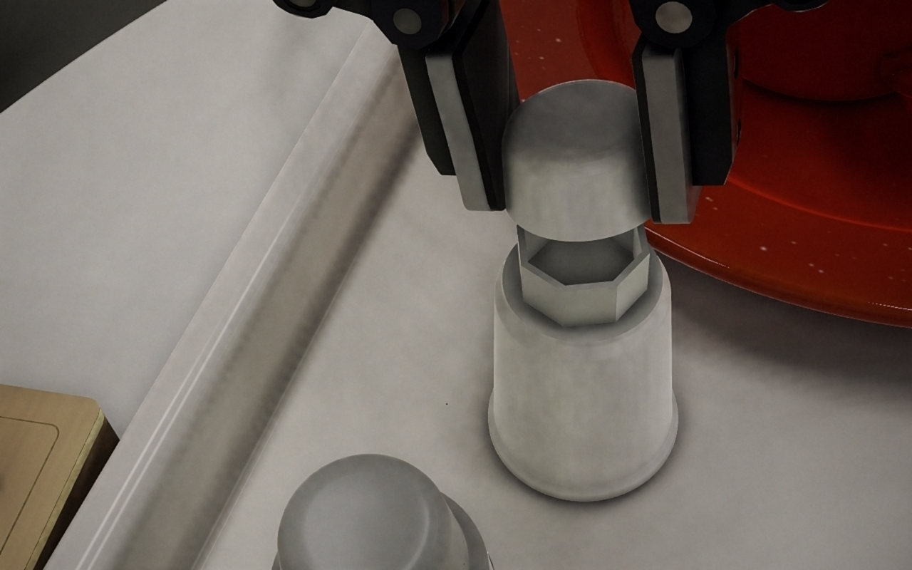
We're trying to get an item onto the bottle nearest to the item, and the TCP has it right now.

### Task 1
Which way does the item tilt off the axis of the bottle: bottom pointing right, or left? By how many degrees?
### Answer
right, 7°

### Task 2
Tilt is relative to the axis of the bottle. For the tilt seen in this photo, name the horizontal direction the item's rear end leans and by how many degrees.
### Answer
Left, 7°

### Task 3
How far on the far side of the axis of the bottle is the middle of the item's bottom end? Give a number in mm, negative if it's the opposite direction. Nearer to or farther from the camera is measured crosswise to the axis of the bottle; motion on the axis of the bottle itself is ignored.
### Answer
5.0

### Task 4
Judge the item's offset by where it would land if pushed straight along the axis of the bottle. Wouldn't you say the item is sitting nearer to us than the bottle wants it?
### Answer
No

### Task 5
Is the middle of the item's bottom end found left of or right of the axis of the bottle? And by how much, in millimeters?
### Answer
right, 1.1 mm

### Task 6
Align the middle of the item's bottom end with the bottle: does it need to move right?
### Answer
no

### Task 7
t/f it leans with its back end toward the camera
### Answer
false

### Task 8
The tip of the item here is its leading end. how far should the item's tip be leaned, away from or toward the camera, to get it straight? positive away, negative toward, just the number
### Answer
+9°
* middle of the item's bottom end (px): [587, 185]
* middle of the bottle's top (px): [581, 239]
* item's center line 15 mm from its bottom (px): [577, 120]
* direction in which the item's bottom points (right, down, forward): [0.19, 0.73, 0.66]
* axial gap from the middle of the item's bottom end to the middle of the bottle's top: 9.8 mm
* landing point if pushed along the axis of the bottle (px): [587, 219]
